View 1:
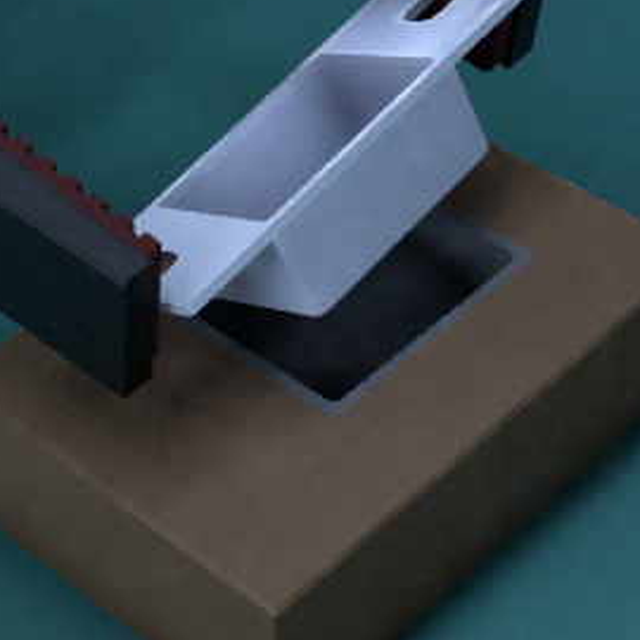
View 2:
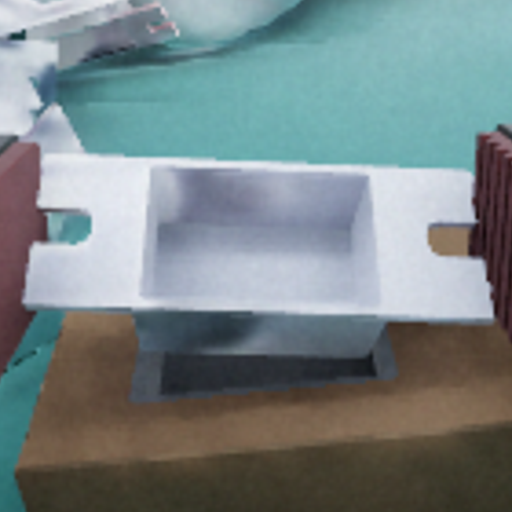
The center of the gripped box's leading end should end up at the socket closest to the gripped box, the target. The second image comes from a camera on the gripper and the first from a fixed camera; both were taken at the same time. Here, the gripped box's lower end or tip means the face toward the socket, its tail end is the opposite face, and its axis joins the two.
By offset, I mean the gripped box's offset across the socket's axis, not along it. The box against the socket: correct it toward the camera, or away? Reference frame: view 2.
away

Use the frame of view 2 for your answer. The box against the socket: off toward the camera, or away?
toward the camera

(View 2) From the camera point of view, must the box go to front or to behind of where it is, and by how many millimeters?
To behind, 1 mm

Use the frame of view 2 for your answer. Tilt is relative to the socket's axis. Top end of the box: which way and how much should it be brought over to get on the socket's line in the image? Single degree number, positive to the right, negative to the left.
-7.5°

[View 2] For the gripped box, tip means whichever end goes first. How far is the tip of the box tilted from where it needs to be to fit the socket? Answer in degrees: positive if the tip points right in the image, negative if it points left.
-7.5°

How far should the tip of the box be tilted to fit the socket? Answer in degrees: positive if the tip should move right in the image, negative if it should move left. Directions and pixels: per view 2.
+7.5°

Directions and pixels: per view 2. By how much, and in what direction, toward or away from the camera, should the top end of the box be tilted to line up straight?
27.9° away from the camera
